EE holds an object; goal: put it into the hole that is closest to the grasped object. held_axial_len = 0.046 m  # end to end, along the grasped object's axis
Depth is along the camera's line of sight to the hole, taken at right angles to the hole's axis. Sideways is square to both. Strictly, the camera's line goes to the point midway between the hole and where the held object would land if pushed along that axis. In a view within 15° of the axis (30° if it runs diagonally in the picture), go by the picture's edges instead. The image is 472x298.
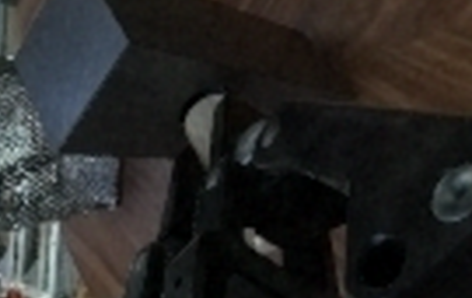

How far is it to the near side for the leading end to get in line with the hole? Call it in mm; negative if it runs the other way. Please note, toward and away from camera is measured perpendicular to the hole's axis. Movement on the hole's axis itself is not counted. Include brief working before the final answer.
Leading end at (207, 113), hole at (204, 106)
Gap along the axis ≈ 3.2 mm
Pushed straight in, it lands at (203, 106)
Its miss has a component of 1.2 px to the near side
Scale that way ≈ 1.65 px/mm
Offset = 1.2 / 1.65 = 0.7 mm
So: -0.7
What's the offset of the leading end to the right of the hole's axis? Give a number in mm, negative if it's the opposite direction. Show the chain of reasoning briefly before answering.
Leading end at (207, 113), hole at (204, 106)
Gap along the axis ≈ 3.2 mm
Pushed straight in, it lands at (203, 106)
Its miss has a component of 1.3 px left
Scale that way ≈ 3.16 px/mm
Offset = 1.3 / 3.16 = 0.4 mm
So: -0.4
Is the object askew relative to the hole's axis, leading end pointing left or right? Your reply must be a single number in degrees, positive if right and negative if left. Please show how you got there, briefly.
Leading end at (207, 113)
10 mm back along its center line: (221, 136)
If it were straight, that would be at (223, 137)
The difference has a component of 0.7 px left
At about 3.31 px/mm, that's 0.7 / 3.31 = 0.2 mm
Its back end leans asin(0.2 / 10) = 1° that way, so its leading end points right
So: 1
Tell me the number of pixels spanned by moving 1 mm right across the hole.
3.2
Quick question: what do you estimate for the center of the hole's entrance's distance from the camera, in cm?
16.6 cm
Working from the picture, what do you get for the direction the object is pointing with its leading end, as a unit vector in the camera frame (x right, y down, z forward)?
[-0.39, -0.70, 0.60]
